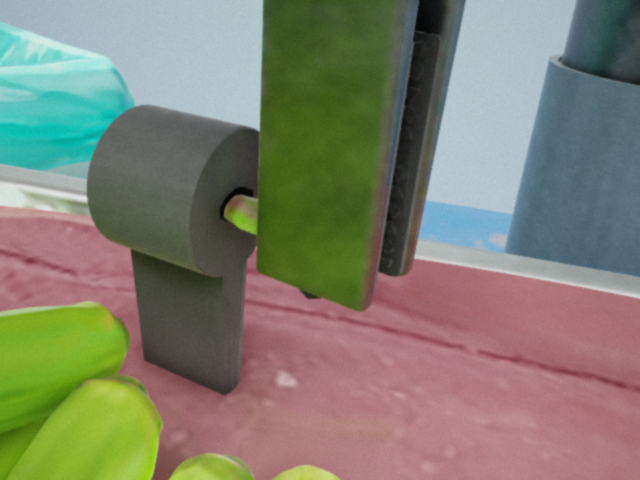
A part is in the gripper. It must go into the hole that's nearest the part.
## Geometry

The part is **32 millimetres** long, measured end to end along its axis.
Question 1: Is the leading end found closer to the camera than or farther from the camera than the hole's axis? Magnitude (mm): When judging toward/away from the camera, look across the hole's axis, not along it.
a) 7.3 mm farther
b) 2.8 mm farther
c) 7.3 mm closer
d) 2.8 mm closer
d

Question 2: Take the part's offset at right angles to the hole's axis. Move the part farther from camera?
Yes

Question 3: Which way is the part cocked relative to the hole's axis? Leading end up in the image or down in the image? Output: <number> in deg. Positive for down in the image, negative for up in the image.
-5.7

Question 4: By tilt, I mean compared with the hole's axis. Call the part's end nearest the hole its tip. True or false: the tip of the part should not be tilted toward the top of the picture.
True

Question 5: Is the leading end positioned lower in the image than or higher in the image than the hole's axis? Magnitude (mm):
0.9 mm lower

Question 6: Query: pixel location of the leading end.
(234, 207)

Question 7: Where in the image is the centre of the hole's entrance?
(237, 203)

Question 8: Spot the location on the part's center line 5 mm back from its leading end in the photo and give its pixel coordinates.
(252, 214)

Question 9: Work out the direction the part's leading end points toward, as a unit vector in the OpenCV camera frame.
[-0.87, -0.36, 0.34]

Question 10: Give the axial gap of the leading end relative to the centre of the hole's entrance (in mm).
1.1

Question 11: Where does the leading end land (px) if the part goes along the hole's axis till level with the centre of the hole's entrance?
(230, 205)

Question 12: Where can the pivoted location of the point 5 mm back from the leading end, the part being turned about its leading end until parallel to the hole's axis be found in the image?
(252, 212)

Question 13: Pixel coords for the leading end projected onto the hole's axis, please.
(241, 204)

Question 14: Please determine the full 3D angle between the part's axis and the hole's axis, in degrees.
6.2

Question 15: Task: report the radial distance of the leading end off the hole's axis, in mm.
2.9
